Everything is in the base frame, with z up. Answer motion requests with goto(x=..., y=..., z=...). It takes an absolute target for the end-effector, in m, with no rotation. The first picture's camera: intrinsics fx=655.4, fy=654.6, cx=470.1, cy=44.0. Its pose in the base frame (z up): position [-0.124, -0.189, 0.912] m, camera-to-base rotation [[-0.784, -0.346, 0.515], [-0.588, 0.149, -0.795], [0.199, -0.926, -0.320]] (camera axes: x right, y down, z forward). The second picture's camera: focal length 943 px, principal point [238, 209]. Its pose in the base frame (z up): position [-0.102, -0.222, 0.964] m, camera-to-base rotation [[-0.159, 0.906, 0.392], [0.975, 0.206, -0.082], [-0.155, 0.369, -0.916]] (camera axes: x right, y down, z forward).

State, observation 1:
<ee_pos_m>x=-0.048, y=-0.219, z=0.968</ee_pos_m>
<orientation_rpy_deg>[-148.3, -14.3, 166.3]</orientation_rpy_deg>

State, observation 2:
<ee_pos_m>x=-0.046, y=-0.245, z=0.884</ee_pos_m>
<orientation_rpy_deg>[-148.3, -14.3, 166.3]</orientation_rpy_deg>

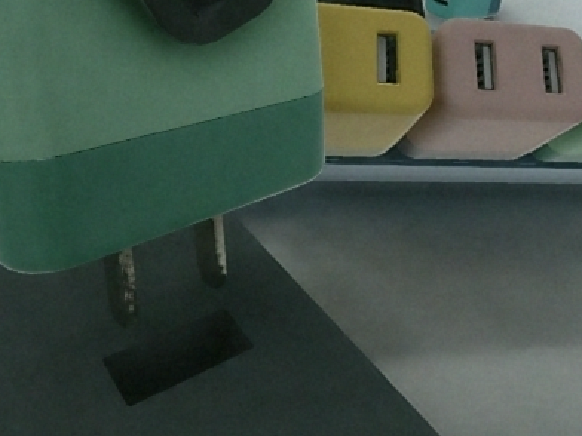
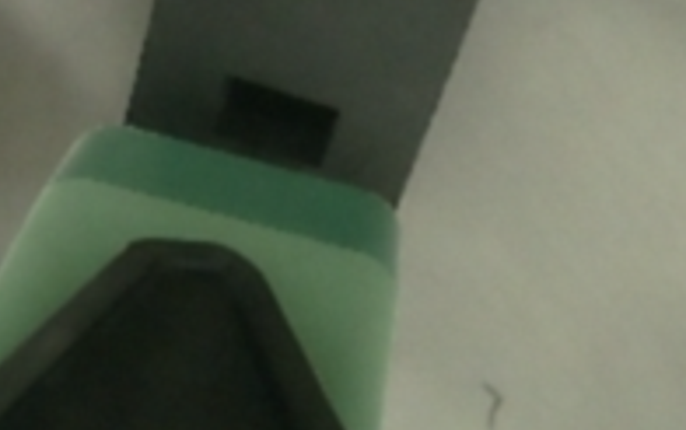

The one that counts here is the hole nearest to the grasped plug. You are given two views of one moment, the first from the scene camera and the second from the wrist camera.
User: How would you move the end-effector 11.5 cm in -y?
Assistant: goto(x=-0.046, y=-0.360, z=0.884)

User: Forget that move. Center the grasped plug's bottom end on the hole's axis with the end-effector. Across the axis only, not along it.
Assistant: goto(x=-0.052, y=-0.243, z=0.884)
